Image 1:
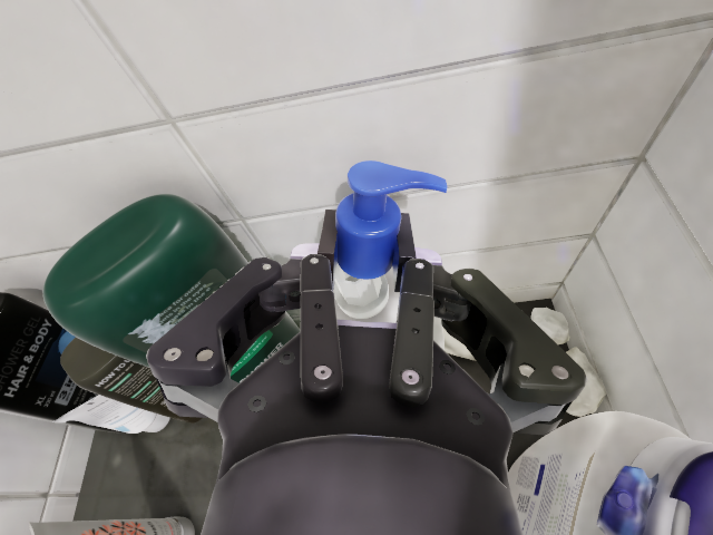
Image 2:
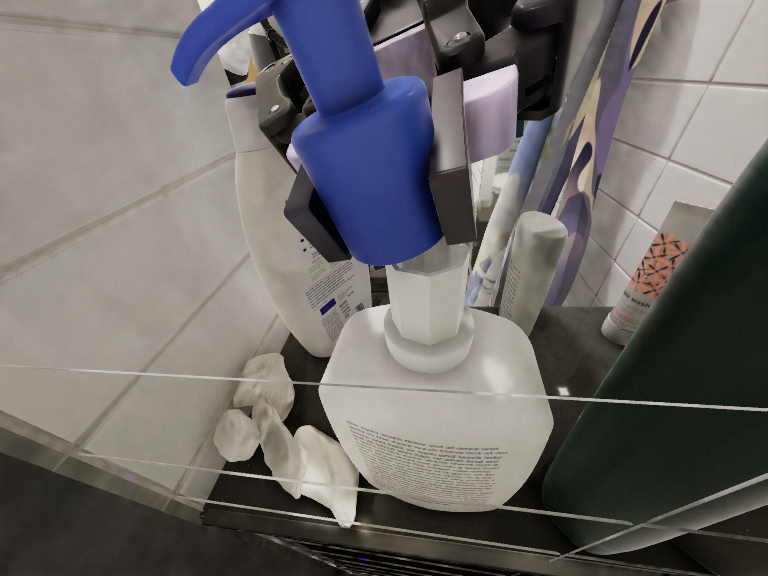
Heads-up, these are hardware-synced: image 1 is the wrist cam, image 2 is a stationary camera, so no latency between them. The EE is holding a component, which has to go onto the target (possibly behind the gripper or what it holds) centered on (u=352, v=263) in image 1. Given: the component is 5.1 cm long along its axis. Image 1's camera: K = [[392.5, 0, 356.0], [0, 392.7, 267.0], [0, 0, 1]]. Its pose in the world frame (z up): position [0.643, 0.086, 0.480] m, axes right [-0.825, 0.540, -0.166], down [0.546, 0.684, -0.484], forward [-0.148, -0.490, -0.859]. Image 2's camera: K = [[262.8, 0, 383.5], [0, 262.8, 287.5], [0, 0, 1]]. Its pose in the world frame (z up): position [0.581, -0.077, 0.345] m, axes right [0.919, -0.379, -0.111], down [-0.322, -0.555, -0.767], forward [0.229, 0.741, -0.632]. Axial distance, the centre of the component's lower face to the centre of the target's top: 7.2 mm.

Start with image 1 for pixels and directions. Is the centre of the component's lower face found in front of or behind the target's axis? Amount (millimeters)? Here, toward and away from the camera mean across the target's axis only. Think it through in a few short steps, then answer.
Image 1: leading end at (365, 255), target at (352, 263)
Image 2: leading end at (397, 228), target at (426, 250)
Let g be the gap along the axis, d the offset away from image 1's camera, and s the offset to the right in image 1
s ≈ 7.7 mm
In image 1 it looks 1.6 mm out along the axis: 0.52 g + 0.85 d - 0.03 s = 1.6
In image 2 it looks 6.5 mm out along the axis: 0.85 g - 0.52 d - 0.1 s = 6.5
Solving: g = 7.2 mm, d = -2.2 mm
=> In front, 2.2 mm

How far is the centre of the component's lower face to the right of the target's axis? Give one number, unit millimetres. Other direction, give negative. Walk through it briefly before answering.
Leading end at (365, 255), target at (352, 263)
Gap along the axis ≈ 7.2 mm
Pushed straight on, it lands at (367, 262)
Its miss has a component of 14.7 px to the right
Scale that way ≈ 1.9 px/mm
Offset = 14.7 / 1.9 = 7.7 mm
=> 7.7

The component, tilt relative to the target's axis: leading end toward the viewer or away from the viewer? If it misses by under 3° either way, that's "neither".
Toward

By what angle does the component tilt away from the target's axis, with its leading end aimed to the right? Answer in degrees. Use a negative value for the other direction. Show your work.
Leading end at (365, 255)
50 mm back along its center line: (371, 177)
If it were straight, that would be at (346, 191)
The difference has a component of 28.4 px to the right
At about 2.48 px/mm, that's 28.4 / 2.48 = 11.5 mm
Its tail end leans asin(11.5 / 50) = 13° that way, so its leading end points to the left
=> -13

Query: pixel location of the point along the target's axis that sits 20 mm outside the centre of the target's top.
(344, 243)

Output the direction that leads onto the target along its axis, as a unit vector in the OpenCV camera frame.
[0.17, 0.48, 0.86]

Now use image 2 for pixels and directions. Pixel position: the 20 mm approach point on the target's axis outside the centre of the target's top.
(425, 181)

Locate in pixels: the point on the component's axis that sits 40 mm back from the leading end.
(332, 48)

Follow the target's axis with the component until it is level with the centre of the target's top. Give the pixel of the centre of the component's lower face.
(399, 250)

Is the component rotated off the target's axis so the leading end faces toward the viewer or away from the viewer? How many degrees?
Away, 7°
